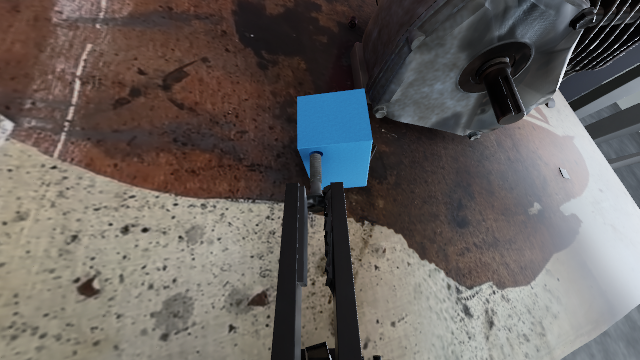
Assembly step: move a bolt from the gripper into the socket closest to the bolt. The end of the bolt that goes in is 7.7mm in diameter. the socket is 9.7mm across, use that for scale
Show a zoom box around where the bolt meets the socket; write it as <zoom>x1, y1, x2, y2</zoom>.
<zoom>250, 110, 350, 210</zoom>
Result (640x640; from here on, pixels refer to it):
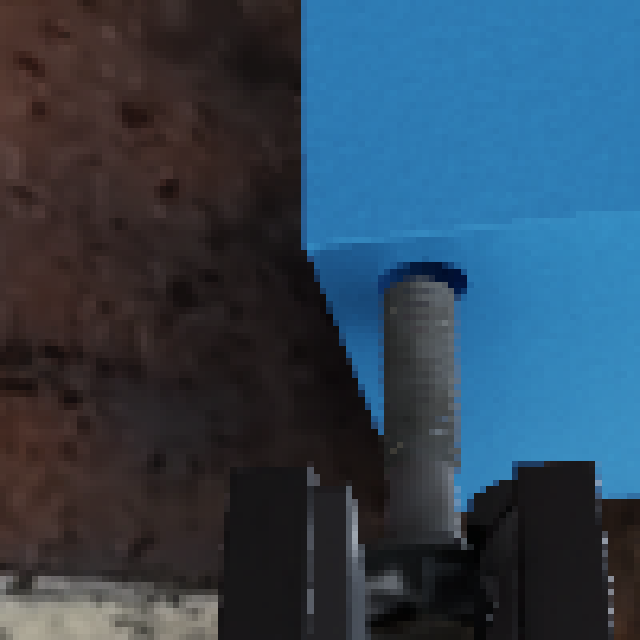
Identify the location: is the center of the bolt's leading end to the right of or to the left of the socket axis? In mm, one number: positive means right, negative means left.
-0.5
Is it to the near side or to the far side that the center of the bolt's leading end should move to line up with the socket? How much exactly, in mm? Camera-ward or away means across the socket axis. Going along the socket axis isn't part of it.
0.3 mm to the far side
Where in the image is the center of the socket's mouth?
(422, 285)
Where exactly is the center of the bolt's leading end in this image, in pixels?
(418, 299)
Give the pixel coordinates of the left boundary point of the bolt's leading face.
(380, 300)
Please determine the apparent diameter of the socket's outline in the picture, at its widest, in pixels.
94
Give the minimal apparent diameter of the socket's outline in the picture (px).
47
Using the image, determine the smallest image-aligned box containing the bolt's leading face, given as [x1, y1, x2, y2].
[380, 278, 456, 319]
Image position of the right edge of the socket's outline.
(469, 283)
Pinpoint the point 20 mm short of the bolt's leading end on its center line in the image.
(421, 472)
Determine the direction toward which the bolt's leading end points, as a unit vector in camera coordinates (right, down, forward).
[-0.02, -0.88, 0.47]
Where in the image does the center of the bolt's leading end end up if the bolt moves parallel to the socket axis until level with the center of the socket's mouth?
(418, 284)
